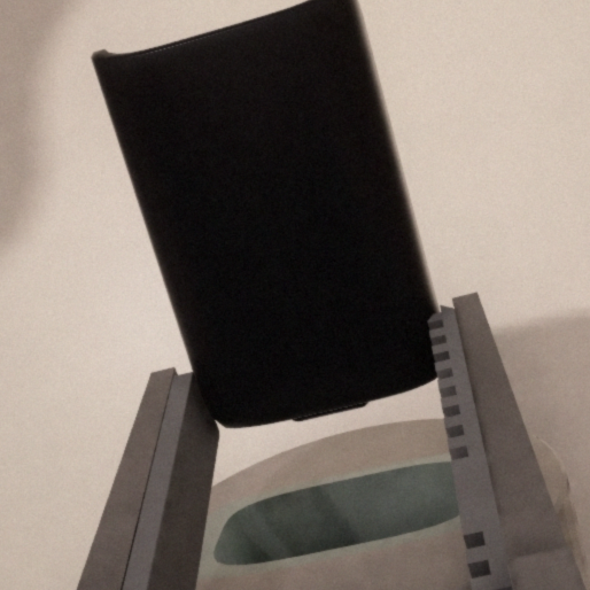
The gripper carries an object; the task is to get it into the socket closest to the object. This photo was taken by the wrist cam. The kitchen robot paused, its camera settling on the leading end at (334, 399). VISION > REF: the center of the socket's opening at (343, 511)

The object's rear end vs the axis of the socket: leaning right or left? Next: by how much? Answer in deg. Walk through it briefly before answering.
Leading end at (334, 399)
50 mm back along its center line: (236, 60)
If it were straight, that would be at (237, 59)
The difference has a component of 1.6 px left
At about 7.42 px/mm, that's 1.6 / 7.42 = 0.2 mm
Its rear end leans asin(0.2 / 50) = 0° that way
=> 0 deg
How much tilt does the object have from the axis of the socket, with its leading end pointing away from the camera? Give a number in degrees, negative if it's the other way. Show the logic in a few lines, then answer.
If it were straight, the object would be seen about 72° from end-on
It's seen about 71° from end-on
Its rear end leans 72 - 71 = 1° closer to the camera, so its leading end points farther from the camera
=> 1
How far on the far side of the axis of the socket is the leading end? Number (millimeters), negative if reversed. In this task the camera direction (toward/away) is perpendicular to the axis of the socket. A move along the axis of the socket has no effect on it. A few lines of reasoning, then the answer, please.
Leading end at (334, 399), socket at (343, 511)
Gap along the axis ≈ 16.1 mm
Pushed straight in, it lands at (363, 498)
Its miss has a component of 7.1 px farther from the camera
Scale that way ≈ 2.81 px/mm
Offset = 7.1 / 2.81 = 2.5 mm
=> 2.5
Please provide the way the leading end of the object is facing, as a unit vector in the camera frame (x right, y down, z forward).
[0.27, 0.93, 0.24]
